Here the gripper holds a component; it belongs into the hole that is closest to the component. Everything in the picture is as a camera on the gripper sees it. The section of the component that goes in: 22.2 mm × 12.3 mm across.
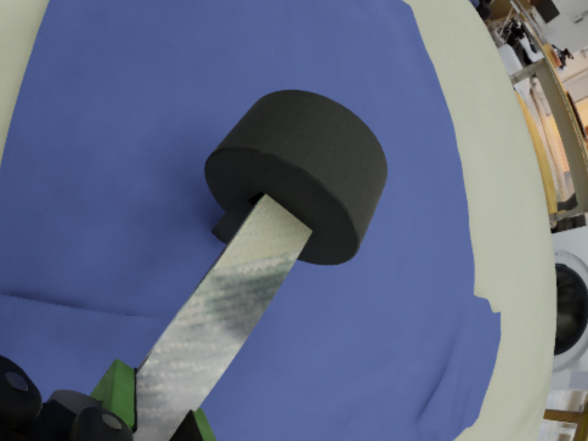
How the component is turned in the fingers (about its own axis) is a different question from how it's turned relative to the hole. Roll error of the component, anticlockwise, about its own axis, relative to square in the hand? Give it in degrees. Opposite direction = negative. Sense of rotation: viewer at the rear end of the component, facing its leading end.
5
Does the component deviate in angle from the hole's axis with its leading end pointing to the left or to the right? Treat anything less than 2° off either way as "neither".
neither
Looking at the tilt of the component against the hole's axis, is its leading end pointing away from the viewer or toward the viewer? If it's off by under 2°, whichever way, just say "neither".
neither
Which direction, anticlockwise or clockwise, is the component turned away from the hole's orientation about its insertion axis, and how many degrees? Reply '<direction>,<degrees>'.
anticlockwise,6
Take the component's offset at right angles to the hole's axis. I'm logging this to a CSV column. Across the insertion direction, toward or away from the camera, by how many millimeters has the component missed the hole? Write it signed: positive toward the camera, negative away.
3
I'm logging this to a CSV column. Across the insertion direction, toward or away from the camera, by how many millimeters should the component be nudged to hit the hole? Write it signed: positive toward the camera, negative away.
-3
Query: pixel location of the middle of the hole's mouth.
(276, 215)
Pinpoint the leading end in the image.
(283, 217)
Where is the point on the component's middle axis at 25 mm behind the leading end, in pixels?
(247, 271)
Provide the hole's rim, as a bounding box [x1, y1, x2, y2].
[246, 191, 307, 236]
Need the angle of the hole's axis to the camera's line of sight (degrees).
64
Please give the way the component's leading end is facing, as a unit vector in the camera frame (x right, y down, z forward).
[0.56, -0.76, 0.32]
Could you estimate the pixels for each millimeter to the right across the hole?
2.6
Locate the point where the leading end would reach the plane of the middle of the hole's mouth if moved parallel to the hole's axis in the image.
(283, 216)
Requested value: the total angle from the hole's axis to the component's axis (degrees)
1
